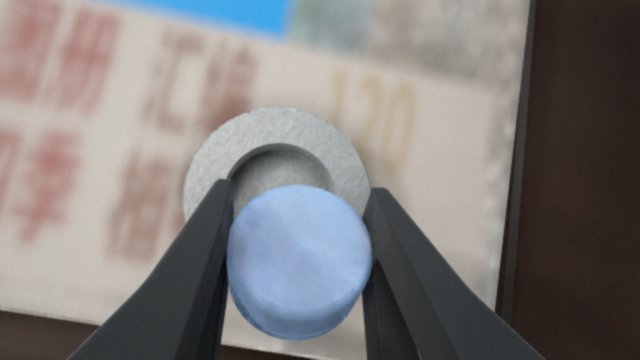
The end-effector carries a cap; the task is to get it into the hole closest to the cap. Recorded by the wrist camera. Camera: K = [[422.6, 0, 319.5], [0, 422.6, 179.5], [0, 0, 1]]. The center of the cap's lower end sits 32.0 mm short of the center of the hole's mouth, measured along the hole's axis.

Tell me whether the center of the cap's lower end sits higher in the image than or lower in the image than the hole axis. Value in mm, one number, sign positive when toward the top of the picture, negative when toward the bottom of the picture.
-21.5
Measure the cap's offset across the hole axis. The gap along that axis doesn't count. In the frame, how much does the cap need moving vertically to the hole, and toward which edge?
21.5 mm, toward the top edge
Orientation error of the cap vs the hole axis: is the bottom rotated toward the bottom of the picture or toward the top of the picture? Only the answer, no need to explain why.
Down
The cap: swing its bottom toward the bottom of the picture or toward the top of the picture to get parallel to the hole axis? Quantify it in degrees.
24.9° up
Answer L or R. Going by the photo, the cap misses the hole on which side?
R
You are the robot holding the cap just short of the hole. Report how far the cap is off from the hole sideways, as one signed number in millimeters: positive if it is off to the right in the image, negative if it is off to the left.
+2.3 mm
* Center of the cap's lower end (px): (295, 273)
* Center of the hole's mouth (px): (280, 198)
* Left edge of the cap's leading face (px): (228, 273)
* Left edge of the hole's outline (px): (222, 197)
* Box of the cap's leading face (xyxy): [228, 216, 359, 341]
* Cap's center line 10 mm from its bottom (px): (298, 255)
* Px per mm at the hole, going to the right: 3.2
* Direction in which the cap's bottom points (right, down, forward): [-0.13, 0.56, 0.82]
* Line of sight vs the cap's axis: 22.4°
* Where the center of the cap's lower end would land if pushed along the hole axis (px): (286, 267)
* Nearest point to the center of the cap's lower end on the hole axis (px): (286, 182)
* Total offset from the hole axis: 21.7 mm
